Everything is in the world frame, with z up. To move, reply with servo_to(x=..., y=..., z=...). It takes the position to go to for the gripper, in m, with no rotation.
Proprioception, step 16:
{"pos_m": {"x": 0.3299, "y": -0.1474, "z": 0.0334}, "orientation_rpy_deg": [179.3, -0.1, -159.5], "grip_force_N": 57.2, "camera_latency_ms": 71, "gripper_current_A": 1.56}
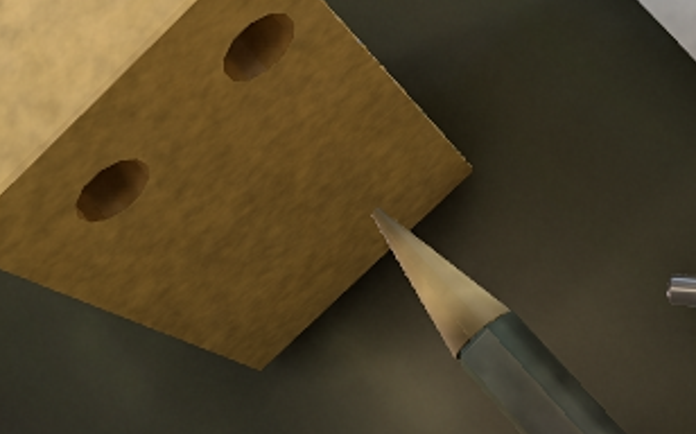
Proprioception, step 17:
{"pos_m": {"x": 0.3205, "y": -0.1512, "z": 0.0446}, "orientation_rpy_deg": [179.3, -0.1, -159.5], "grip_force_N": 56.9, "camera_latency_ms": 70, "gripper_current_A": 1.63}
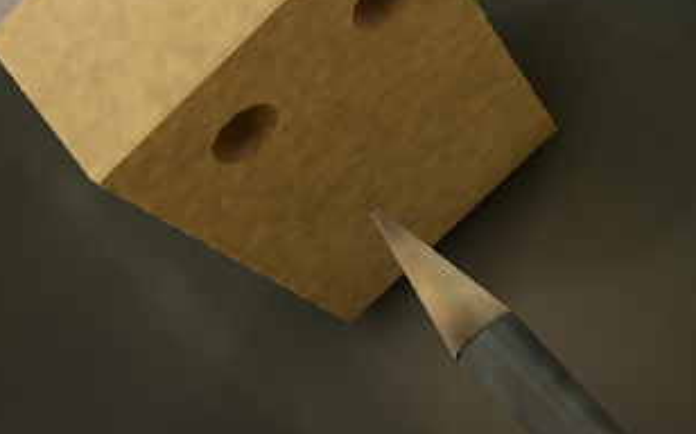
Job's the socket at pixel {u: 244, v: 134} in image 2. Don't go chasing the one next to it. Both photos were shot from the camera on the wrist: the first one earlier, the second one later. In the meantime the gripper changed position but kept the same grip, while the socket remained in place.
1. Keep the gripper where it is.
servo_to(x=0.3205, y=-0.1512, z=0.0446)
